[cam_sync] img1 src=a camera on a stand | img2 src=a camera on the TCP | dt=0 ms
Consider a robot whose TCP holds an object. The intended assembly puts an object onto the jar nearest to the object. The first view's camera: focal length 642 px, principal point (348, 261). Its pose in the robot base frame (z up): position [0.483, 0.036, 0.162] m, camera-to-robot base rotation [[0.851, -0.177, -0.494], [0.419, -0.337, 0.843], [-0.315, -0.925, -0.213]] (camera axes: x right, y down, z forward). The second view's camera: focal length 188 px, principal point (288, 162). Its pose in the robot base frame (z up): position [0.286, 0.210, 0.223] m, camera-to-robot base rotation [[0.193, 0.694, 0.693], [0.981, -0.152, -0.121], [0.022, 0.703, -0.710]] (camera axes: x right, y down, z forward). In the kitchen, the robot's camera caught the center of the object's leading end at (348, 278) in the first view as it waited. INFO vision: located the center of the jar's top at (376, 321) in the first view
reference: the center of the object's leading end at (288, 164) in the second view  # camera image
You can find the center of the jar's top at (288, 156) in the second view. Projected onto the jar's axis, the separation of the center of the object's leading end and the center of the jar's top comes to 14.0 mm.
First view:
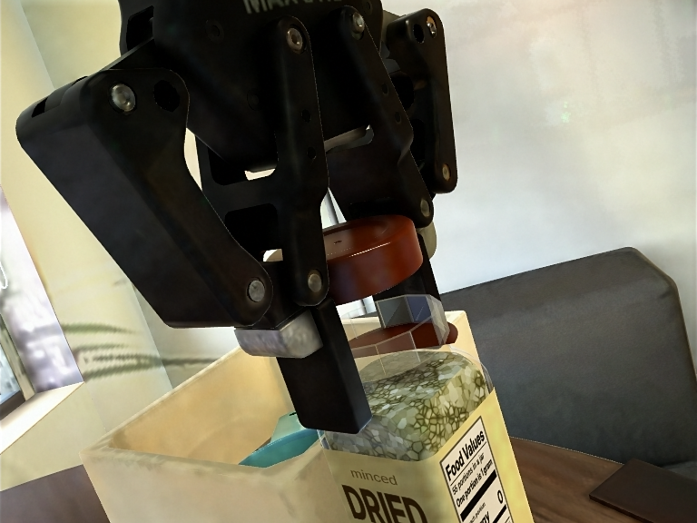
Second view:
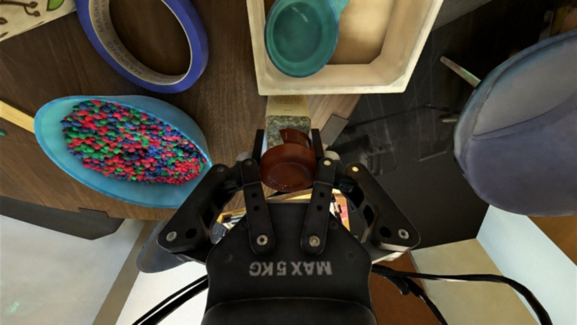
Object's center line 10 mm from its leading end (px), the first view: (339, 246)
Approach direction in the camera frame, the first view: [0.32, 0.92, 0.21]
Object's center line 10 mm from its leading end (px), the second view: (288, 174)
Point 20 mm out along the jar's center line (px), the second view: (288, 173)
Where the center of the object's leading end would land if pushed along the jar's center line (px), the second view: (287, 152)
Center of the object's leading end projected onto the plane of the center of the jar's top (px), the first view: (363, 322)
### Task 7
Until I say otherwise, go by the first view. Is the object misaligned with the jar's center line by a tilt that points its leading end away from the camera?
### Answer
Yes
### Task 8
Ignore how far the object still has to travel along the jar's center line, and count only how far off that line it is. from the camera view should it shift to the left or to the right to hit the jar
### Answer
to the right
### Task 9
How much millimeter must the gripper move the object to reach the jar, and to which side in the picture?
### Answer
4 mm to the right
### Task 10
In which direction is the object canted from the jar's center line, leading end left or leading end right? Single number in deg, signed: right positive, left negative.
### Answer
-2
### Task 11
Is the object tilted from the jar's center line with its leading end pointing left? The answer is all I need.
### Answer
Yes
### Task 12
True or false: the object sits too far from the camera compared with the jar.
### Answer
True
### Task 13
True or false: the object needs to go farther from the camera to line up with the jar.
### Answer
False
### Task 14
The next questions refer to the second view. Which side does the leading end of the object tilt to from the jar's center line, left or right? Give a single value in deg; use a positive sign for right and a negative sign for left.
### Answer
1
